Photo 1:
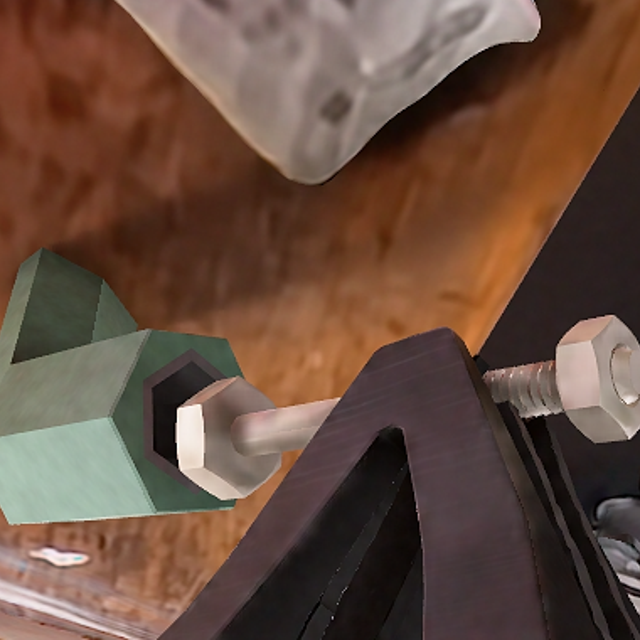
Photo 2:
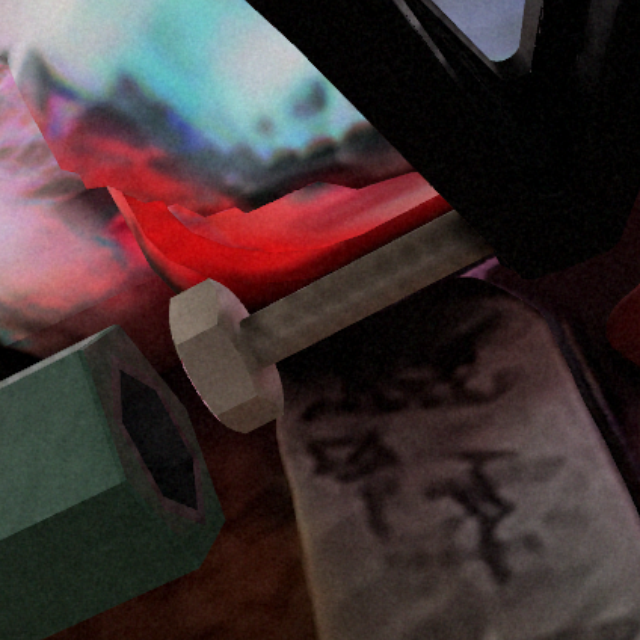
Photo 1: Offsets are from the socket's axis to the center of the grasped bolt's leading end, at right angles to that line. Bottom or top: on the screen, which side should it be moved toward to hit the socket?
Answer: top
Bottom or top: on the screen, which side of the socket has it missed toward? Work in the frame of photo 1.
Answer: bottom
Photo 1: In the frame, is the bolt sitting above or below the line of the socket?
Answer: Below
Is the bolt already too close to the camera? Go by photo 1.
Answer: Yes
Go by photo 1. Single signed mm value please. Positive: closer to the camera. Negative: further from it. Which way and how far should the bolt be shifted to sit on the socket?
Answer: -4
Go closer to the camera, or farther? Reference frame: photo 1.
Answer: Farther.
